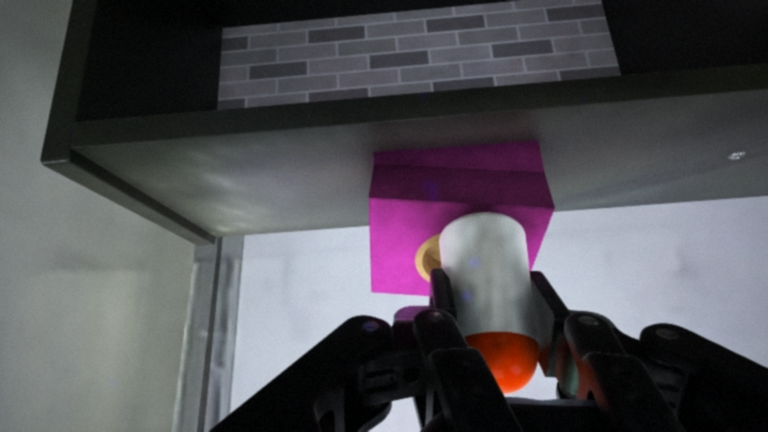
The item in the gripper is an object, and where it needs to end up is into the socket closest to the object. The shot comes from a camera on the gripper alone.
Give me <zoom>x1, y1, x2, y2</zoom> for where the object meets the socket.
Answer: <zoom>340, 20, 720, 400</zoom>
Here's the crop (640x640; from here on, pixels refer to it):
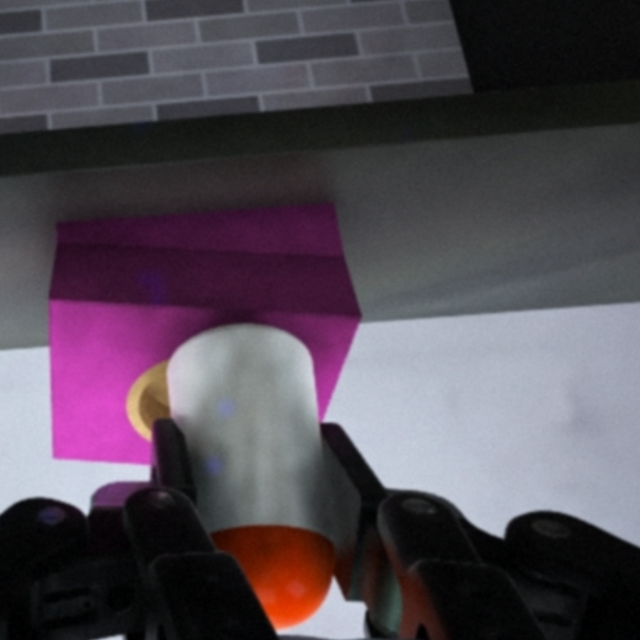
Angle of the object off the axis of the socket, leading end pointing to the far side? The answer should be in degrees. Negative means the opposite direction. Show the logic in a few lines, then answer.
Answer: Leading end at (237, 360)
50 mm back along its center line: (260, 570)
If it were straight, that would be at (258, 552)
The difference has a component of 21.4 px to the far side
At about 2.6 px/mm, that's 21.4 / 2.6 = 8.2 mm
Its rear end leans asin(8.2 / 50) = 9° that way, so its leading end points to the near side
Answer: -9
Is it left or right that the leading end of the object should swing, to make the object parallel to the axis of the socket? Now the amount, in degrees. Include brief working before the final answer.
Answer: Leading end at (237, 360)
50 mm back along its center line: (260, 570)
If it were straight, that would be at (258, 552)
The difference has a component of 1.6 px right
At about 5.3 px/mm, that's 1.6 / 5.3 = 0.3 mm
Its rear end leans asin(0.3 / 50) = 0° that way
Answer: 0°
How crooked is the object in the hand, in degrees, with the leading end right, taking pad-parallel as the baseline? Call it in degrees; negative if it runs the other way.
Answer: 0
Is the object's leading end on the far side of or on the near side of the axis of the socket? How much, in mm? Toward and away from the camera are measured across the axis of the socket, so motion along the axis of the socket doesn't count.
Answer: near side, 24.5 mm
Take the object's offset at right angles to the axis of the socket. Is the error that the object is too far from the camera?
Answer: No
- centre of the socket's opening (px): (206, 407)
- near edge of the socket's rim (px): (201, 361)
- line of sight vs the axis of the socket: 50°
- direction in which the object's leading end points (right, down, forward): [0.04, -0.80, 0.60]
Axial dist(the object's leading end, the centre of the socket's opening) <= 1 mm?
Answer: no
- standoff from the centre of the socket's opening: 6.6 mm
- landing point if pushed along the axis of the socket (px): (235, 341)
